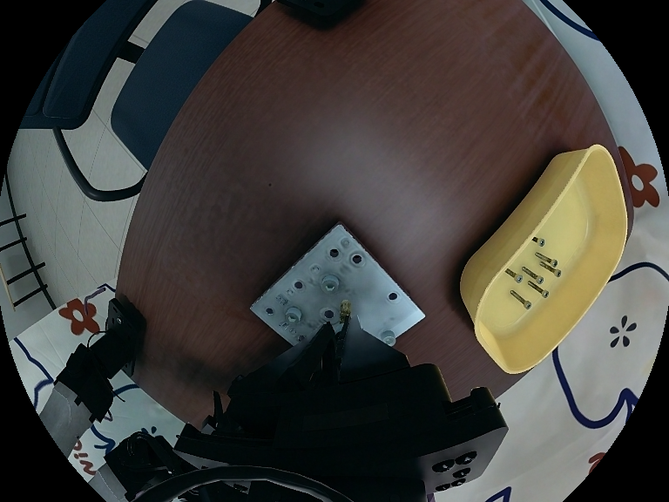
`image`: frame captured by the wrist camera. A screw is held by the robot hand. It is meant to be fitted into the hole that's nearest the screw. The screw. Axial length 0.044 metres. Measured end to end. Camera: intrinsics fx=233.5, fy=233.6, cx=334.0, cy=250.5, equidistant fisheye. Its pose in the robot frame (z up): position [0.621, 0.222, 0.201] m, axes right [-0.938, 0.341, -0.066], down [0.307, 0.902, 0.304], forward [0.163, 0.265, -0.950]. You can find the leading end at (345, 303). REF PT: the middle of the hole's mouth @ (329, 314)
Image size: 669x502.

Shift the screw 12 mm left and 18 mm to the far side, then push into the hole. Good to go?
Yes. It's already straight, so go ahead.
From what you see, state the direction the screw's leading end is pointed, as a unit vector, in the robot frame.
[0.02, 0.00, -1.00]
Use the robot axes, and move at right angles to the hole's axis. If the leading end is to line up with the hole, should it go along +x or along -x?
+x
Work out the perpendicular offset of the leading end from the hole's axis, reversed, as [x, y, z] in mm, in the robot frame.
[18.8, 11.4, 0.0]
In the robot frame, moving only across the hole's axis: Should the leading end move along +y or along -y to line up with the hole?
+y
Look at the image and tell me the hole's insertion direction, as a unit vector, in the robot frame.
[0.00, 0.00, -1.00]
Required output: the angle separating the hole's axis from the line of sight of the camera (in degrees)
34
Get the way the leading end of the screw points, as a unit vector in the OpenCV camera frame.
[0.05, -0.30, 0.95]
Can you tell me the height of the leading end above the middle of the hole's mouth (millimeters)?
9
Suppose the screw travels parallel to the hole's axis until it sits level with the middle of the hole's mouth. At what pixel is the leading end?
(345, 297)
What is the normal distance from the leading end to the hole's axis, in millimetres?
22
